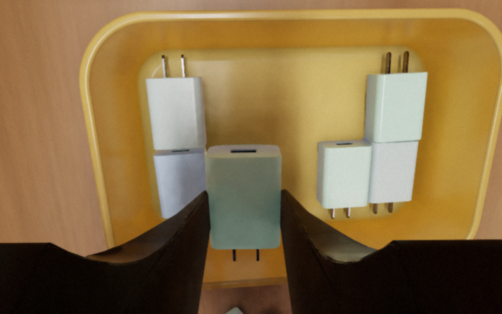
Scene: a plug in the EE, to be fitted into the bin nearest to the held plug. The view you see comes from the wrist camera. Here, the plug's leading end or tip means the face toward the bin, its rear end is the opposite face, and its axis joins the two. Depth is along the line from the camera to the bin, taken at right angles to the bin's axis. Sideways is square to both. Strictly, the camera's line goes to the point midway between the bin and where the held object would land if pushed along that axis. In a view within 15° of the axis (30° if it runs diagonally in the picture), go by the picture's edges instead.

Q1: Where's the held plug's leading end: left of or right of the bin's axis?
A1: left
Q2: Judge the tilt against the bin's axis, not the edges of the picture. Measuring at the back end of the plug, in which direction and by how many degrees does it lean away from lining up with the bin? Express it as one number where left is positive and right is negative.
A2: +4.4°
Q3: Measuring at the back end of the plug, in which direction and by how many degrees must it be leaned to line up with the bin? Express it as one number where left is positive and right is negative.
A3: -4.4°
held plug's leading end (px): (244, 187)
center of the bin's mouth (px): (303, 163)
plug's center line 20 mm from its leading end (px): (244, 203)
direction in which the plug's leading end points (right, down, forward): [0.00, -0.28, 0.96]
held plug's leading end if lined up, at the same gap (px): (308, 169)
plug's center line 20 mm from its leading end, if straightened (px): (247, 202)
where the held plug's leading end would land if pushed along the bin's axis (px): (243, 180)
